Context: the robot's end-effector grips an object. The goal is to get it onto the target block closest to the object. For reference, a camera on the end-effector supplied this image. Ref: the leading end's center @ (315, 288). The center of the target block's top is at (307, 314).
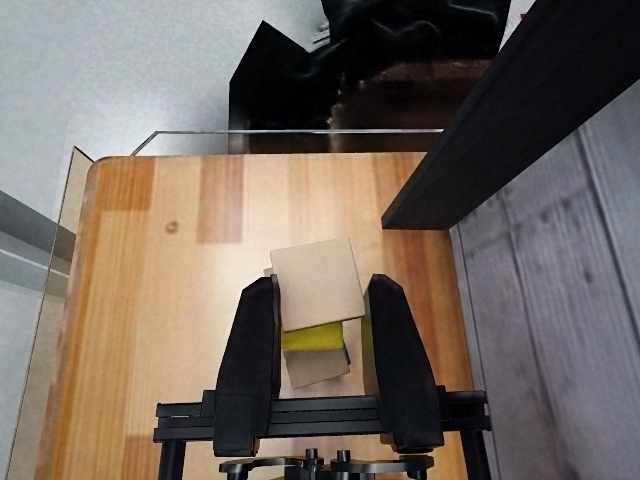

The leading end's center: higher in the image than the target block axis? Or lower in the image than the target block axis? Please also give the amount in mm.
8.4 mm higher

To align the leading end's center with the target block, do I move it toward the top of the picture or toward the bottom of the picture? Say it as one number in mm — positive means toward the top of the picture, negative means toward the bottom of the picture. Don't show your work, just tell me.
-8.4

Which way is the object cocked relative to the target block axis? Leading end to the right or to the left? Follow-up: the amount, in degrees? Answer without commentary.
0 deg

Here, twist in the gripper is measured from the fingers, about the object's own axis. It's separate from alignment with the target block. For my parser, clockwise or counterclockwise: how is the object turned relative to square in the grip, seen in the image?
counterclockwise

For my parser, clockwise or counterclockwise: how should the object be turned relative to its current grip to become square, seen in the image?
clockwise

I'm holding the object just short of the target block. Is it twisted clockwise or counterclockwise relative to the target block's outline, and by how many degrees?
Counterclockwise, 11 degrees.

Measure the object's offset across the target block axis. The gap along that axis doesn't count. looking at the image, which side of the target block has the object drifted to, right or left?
right

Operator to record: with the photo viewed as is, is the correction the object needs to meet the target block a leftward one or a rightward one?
Leftward
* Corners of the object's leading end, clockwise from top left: (271, 259), (344, 245), (361, 317), (284, 334)
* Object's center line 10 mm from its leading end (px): (317, 283)
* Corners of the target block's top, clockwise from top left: (272, 281), (341, 280), (344, 348), (271, 349)
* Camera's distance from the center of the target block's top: 15.9 cm
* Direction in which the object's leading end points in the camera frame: [-0.07, 0.28, 0.96]
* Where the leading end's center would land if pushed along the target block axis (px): (314, 294)
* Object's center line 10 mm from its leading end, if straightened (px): (316, 283)
